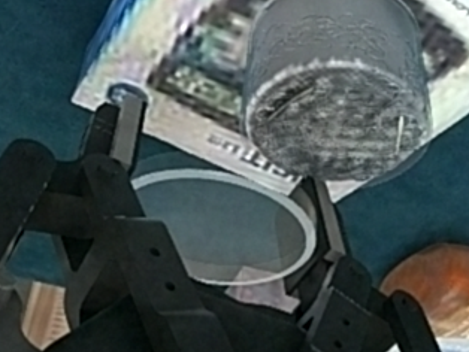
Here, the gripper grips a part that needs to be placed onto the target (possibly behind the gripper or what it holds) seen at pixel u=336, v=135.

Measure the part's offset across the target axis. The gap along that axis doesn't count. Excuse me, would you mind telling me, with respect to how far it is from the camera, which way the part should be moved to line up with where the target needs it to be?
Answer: Nearer the camera
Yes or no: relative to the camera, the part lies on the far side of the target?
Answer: Yes
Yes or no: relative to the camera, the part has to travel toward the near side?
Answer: Yes
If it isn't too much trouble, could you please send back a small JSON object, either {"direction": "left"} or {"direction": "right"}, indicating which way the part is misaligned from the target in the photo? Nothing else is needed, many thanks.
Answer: {"direction": "left"}
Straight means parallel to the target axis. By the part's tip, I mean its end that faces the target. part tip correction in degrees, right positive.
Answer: -2
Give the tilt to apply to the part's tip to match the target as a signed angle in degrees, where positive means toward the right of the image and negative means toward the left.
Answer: -2°
